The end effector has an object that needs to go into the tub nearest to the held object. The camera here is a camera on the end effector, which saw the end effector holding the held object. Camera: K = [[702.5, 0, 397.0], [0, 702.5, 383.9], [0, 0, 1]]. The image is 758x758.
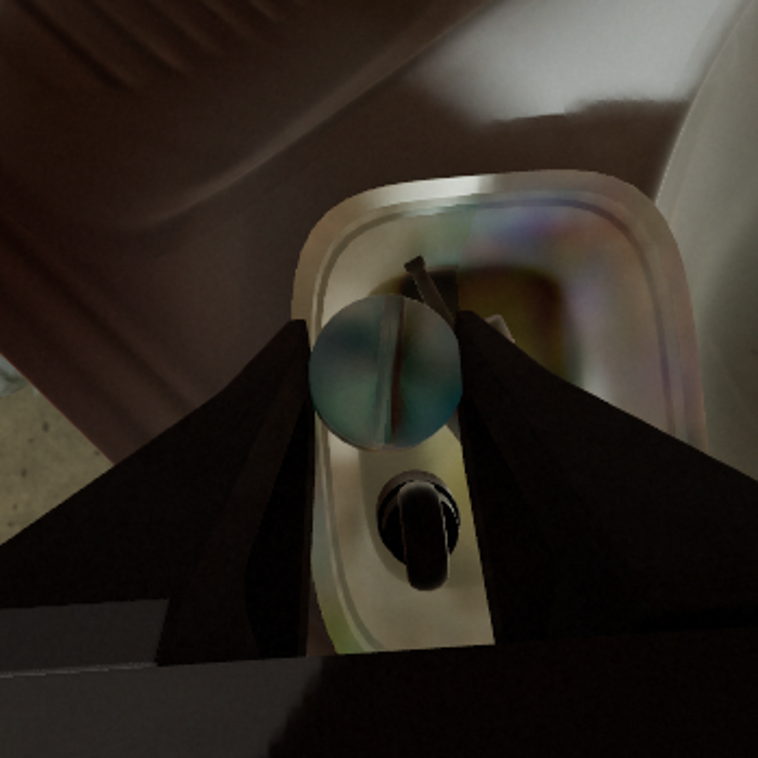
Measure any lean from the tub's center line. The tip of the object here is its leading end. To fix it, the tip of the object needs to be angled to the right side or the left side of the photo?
It needs to be angled to the right side.

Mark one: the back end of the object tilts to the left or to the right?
right

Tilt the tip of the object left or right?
Right

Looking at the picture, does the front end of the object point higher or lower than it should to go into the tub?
lower

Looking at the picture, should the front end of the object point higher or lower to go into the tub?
higher

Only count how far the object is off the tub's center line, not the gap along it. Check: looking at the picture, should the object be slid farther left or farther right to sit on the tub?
Farther right

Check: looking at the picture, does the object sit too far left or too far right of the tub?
Too far left

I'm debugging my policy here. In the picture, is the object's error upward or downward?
Upward

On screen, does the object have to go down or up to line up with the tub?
Down
